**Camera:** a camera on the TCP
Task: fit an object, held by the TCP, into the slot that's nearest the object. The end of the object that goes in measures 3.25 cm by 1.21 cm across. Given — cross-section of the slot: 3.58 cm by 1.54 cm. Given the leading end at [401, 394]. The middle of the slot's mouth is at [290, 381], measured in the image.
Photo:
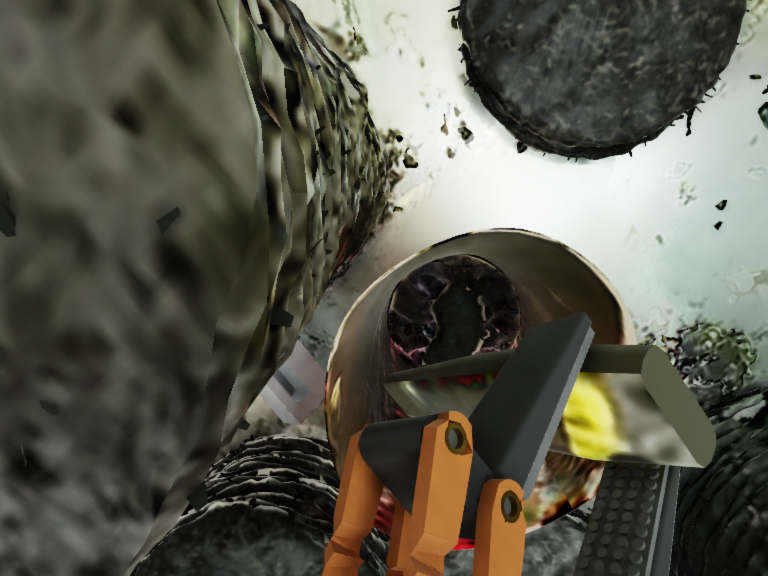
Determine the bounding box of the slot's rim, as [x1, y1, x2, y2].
[271, 360, 308, 402]
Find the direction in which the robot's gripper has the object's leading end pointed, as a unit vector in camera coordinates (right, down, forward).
[-0.49, 0.17, 0.85]
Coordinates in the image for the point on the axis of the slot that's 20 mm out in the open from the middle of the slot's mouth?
[301, 380]
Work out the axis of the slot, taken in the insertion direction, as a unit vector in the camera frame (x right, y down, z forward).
[-0.57, 0.18, 0.80]
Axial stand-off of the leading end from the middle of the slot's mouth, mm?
134.7 mm
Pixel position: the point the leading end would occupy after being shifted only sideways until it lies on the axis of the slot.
[391, 375]
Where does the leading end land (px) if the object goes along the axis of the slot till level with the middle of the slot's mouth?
[298, 394]
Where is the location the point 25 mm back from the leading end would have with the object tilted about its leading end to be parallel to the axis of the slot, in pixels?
[430, 394]
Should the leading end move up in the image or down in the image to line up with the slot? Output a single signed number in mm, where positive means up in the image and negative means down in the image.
10.6
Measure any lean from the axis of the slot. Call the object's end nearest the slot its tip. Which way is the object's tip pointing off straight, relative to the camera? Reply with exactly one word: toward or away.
away
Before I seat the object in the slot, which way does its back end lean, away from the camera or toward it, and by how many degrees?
Toward the camera, by 6 degrees.
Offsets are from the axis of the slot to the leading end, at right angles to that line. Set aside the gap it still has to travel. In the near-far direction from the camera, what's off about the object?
It's too far from the camera.
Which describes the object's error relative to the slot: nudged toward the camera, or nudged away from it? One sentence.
It's nudged away from the camera.
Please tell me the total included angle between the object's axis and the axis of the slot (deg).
6
